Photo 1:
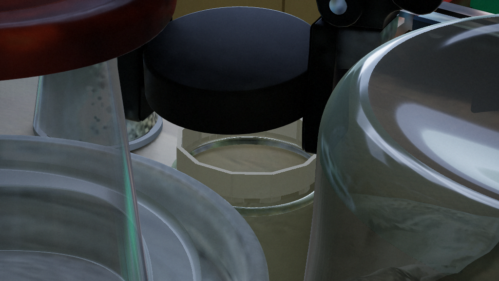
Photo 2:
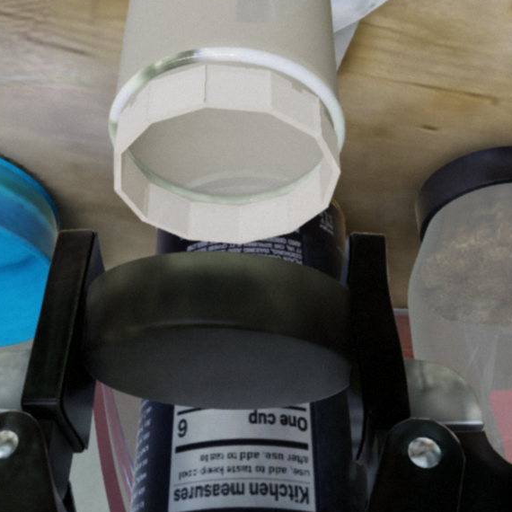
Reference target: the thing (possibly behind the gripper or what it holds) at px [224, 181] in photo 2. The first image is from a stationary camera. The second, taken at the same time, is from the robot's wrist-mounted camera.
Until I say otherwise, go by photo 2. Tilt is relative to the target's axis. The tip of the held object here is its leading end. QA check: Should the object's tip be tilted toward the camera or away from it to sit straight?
The tip should be tilted 7° away from the camera.
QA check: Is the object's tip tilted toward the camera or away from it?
The tip is tilted 7° toward the camera.
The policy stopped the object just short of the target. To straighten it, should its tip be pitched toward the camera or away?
Its tip should be pitched away from the camera.
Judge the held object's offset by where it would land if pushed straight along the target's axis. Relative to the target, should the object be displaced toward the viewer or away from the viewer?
Toward the viewer
